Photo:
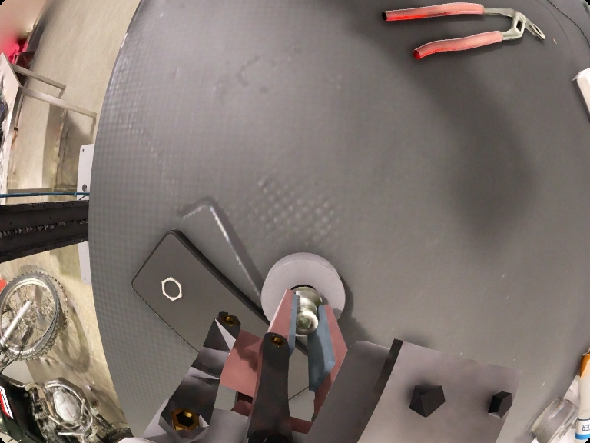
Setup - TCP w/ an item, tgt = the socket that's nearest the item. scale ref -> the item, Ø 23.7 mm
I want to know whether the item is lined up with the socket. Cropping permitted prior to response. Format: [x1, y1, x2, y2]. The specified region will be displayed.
[250, 240, 350, 340]
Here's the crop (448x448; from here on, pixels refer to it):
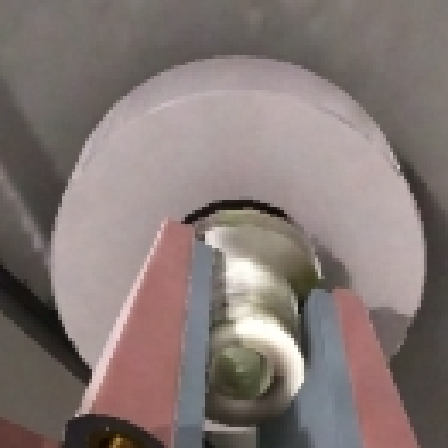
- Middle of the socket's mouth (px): (238, 273)
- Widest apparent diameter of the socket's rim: 161 px
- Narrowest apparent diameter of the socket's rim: 144 px
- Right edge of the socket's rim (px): (319, 270)
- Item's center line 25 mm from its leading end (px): (241, 364)
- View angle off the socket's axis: 24°
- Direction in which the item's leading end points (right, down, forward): [0.03, -0.10, 0.99]
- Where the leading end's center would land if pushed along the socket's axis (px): (239, 260)
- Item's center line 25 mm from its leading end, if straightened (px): (242, 363)
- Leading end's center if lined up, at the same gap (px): (239, 297)

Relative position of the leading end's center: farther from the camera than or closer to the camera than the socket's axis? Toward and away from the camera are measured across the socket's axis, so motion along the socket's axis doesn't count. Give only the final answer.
Closer

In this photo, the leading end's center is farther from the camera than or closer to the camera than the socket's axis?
Closer

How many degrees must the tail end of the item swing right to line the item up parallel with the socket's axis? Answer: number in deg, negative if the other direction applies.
0
